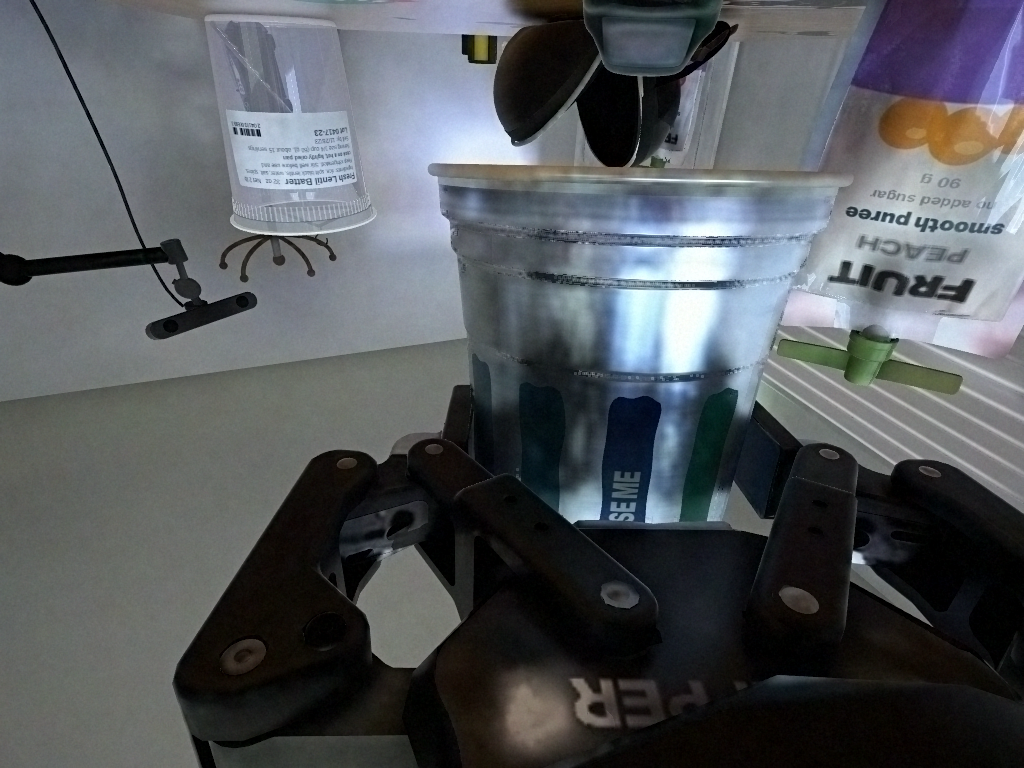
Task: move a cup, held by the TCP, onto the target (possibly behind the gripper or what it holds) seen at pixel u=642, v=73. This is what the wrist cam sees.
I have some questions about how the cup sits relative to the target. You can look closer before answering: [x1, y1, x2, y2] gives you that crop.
[400, 0, 980, 580]
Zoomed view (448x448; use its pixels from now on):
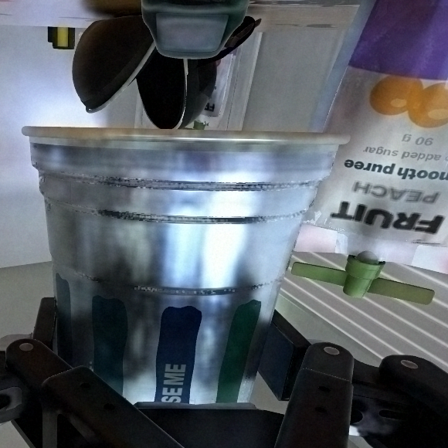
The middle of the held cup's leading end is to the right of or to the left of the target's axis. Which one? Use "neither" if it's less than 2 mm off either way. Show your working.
Leading end at (175, 128), target at (187, 57)
Gap along the axis ≈ 19.5 mm
Pushed straight on, it lands at (184, 57)
Its miss has a component of 2.8 px left
Scale that way ≈ 3.45 px/mm
Offset = 2.8 / 3.45 = 0.8 mm
Answer: neither
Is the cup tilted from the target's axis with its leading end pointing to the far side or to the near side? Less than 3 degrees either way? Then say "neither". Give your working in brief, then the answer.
Leading end at (175, 128)
50 mm back along its center line: (160, 277)
If it were straight, that would be at (156, 269)
The difference has a component of 9.8 px to the near side
At about 1.25 px/mm, that's 9.8 / 1.25 = 7.8 mm
Its tail end leans asin(7.8 / 50) = 9° that way, so its leading end points to the far side
Answer: far side
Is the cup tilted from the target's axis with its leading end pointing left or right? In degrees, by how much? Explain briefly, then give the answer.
Leading end at (175, 128)
50 mm back along its center line: (160, 277)
If it were straight, that would be at (156, 269)
The difference has a component of 4.9 px right
At about 2.73 px/mm, that's 4.9 / 2.73 = 1.8 mm
Its tail end leans asin(1.8 / 50) = 2° that way, so its leading end points left
Answer: 2 degrees left
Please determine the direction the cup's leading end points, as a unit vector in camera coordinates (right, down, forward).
[0.02, -0.92, -0.38]
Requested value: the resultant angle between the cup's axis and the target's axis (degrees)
9
